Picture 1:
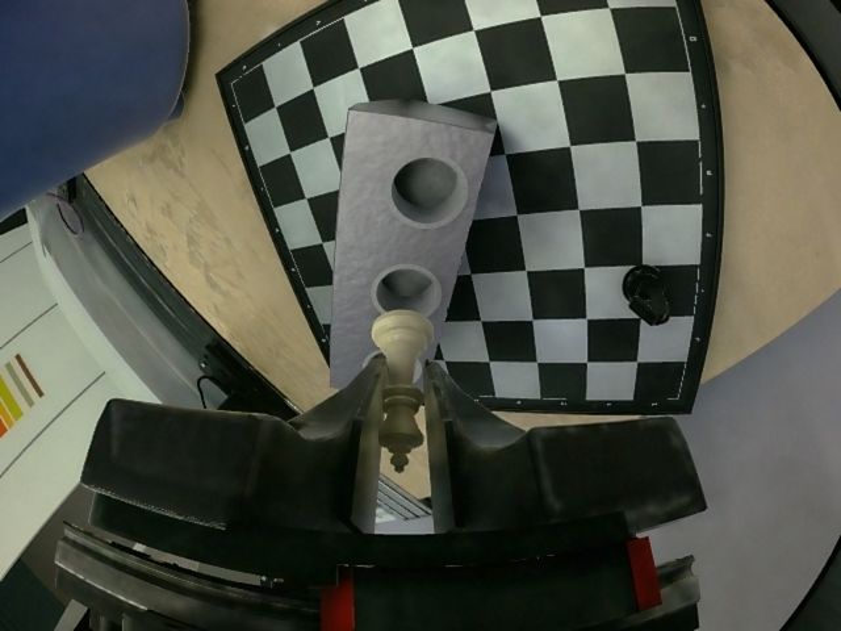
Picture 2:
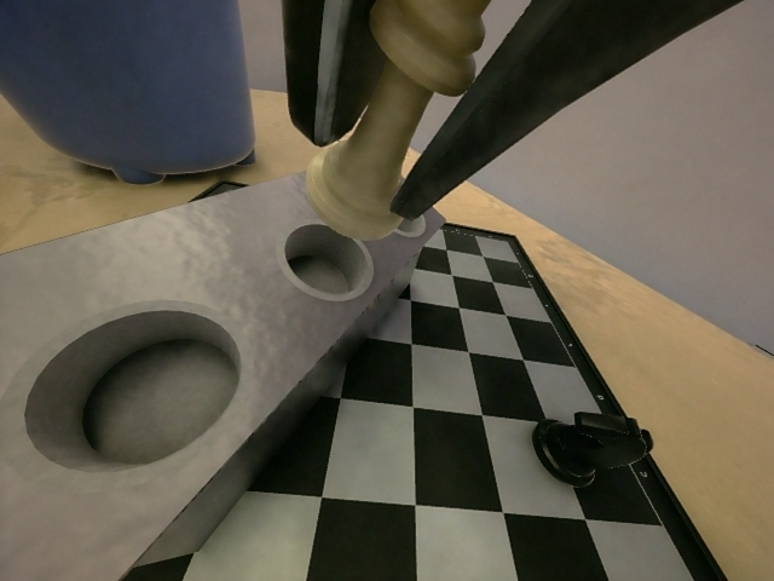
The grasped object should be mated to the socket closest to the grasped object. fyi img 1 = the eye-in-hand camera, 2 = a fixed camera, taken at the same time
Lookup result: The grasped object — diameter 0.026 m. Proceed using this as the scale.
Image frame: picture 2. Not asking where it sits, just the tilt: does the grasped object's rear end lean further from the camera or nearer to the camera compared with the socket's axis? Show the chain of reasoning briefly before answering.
If it were straight, the grasped object would be seen about 56° from end-on
It's seen about 46° from end-on
Its rear end leans 56 - 46 = 10° nearer to the camera, so its leading end points further from the camera
So: Nearer
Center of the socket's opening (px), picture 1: (406, 294)
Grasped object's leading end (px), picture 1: (402, 329)
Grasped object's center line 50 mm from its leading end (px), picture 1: (399, 441)
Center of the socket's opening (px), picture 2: (329, 256)
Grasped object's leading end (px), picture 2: (356, 198)
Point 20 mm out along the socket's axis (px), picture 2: (351, 215)
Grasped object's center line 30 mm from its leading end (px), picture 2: (415, 67)
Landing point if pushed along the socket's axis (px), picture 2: (326, 255)
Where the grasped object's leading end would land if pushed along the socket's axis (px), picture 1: (404, 295)
